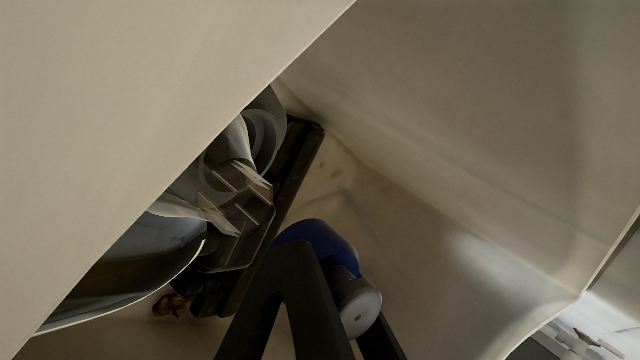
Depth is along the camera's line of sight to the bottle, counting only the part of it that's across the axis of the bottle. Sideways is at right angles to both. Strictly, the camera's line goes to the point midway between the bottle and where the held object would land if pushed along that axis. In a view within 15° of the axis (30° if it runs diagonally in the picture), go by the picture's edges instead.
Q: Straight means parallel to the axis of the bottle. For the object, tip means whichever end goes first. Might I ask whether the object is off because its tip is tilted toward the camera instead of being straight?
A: No
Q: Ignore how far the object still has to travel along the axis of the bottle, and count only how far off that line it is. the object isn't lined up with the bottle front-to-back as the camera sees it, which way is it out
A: back, away from the camera
